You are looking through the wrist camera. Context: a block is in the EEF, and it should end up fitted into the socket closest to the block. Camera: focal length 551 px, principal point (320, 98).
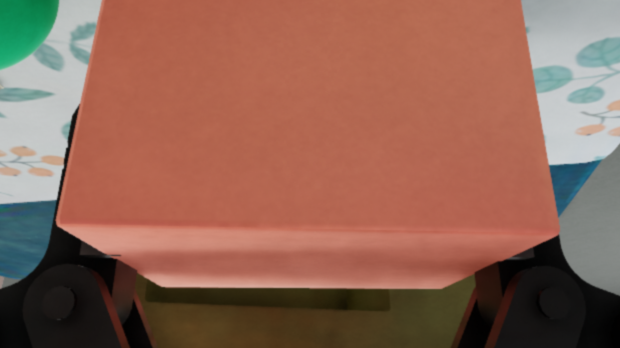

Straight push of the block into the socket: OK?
Not yet. Tilt the block's rear end 16 deg right and 5 deg up in the image, pivoting on its leading end. Then guide it straight in.
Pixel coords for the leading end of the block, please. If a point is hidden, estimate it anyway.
(305, 159)
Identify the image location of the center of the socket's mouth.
(278, 192)
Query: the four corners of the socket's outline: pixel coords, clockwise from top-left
(173, 81), (375, 114), (390, 311), (144, 301)
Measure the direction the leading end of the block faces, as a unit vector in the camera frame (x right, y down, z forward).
[-0.08, 0.43, 0.90]
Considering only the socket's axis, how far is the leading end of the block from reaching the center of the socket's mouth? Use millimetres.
27 mm
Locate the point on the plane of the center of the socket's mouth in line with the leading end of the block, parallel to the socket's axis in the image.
(277, 192)
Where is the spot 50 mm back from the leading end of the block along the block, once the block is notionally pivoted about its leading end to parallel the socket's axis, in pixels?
(386, 64)
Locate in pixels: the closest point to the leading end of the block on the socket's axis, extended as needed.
(306, 160)
